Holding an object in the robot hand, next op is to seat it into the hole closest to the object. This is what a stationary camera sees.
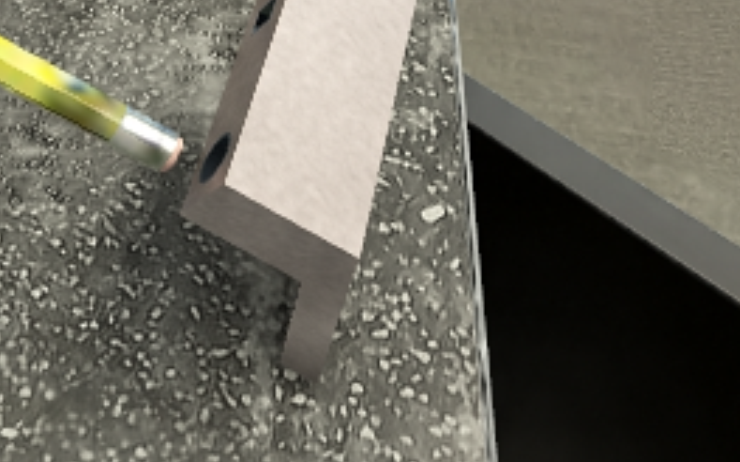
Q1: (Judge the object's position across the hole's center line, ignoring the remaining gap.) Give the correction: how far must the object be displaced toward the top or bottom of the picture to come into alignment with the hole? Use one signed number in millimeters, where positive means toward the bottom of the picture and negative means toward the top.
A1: -2.8 mm
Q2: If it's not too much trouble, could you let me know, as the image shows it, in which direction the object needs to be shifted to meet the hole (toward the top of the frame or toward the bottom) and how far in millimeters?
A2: Toward the top of the frame, 2.8 mm
